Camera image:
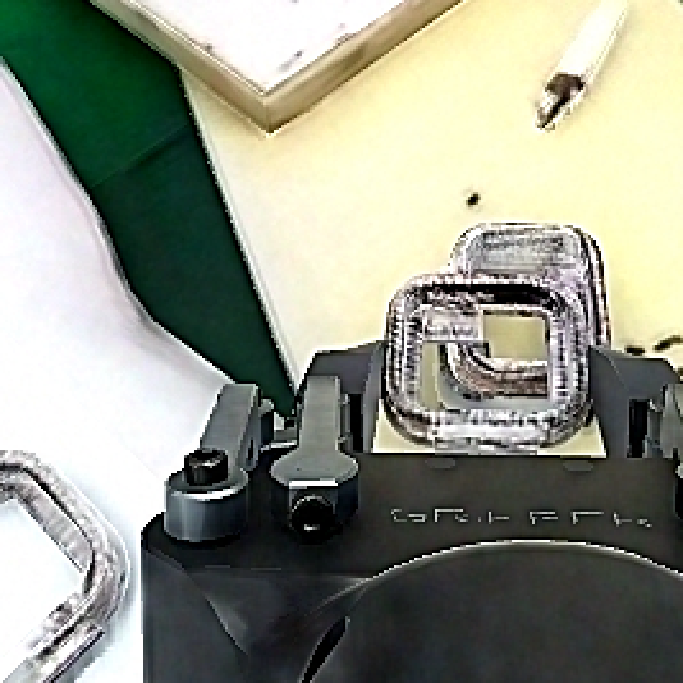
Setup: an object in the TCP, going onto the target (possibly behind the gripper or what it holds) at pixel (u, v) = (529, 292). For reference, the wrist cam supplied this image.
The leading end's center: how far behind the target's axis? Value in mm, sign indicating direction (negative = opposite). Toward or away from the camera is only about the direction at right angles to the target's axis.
-24.8
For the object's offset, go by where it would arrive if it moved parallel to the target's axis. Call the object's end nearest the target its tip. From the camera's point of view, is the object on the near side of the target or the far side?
The near side.
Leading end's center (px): [484, 367]
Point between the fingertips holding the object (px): [484, 353]
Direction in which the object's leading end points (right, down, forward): [-0.02, 0.63, 0.78]
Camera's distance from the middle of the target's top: 24.7 cm
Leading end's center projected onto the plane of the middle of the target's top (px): [484, 370]
